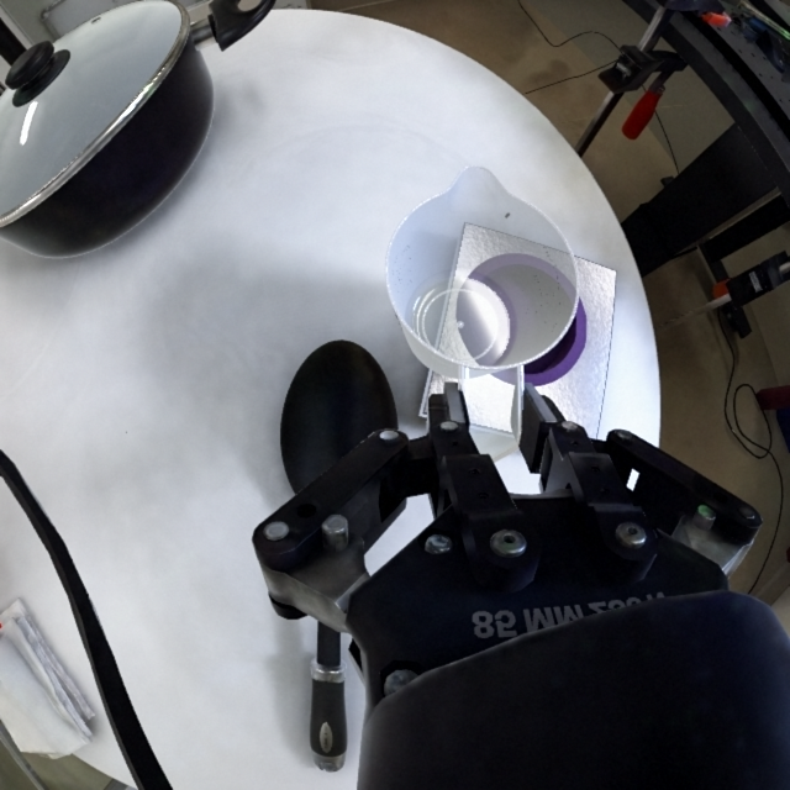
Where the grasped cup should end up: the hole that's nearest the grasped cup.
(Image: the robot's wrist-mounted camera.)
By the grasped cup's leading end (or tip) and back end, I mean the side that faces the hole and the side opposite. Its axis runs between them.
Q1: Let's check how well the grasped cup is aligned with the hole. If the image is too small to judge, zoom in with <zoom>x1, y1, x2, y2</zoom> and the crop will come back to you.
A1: <zoom>260, 30, 730, 500</zoom>
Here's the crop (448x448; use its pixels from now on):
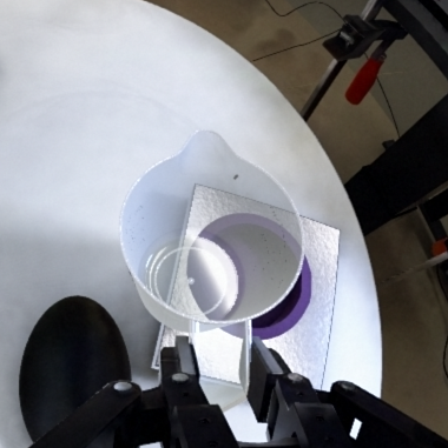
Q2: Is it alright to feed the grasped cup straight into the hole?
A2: Not yet. Tilt the grasped cup's back end 3° right, pivoting on its leading end. Shift the grasped cup 43.7 mm right and 7.7 mm up in the image. Then guide it straight in.
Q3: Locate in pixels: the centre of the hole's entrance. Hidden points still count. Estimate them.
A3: (252, 274)
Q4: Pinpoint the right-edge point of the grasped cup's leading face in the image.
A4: (238, 282)
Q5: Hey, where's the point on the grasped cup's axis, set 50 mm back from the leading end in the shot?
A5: (203, 255)
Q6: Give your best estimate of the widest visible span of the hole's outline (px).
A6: 109 px
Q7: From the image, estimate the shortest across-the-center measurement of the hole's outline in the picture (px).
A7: 96 px
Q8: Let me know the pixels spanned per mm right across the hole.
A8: 1.4
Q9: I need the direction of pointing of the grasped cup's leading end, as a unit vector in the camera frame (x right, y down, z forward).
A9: [0.03, 0.10, 0.99]
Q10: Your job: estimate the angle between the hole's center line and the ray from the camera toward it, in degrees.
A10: 26°
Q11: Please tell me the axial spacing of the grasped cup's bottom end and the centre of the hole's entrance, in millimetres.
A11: 4.2 mm
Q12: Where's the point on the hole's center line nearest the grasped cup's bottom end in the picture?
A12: (254, 272)
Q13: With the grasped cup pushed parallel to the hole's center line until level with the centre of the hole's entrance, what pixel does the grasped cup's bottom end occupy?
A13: (189, 283)
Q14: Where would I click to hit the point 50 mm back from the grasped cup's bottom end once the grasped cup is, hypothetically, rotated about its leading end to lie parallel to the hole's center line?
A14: (207, 255)
